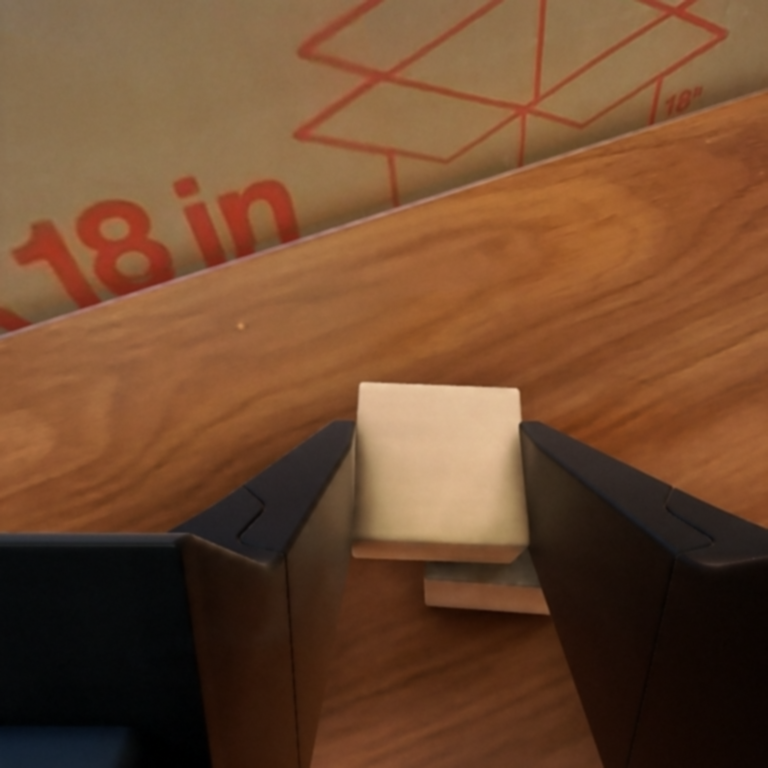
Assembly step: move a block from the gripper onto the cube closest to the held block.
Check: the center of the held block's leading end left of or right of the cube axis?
Left
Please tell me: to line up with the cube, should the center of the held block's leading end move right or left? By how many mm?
Right, 14 mm
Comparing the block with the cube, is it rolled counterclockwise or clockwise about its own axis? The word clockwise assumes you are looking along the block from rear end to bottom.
Counterclockwise
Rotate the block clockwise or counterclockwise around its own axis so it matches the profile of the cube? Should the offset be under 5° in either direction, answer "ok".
ok
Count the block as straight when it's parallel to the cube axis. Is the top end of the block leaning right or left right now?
Right
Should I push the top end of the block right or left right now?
Left
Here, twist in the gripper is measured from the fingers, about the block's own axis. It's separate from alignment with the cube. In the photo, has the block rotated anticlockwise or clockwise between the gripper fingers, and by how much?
It has rotated 2.1° clockwise between the fingers.
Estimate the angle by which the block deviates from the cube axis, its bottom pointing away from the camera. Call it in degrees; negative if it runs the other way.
0.9
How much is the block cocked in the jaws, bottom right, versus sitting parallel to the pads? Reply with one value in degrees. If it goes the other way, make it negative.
-0.1
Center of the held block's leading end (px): [432, 486]
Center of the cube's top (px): [503, 506]
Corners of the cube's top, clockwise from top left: [432, 431], [576, 441], [585, 593], [422, 578]
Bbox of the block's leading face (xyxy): [352, 415, 511, 565]
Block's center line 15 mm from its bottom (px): [439, 459]
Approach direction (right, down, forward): [0.05, 0.47, 0.88]
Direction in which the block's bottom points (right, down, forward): [-0.01, 0.45, 0.89]
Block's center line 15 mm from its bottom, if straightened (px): [434, 457]
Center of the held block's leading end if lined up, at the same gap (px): [504, 504]
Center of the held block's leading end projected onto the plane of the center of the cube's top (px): [432, 488]
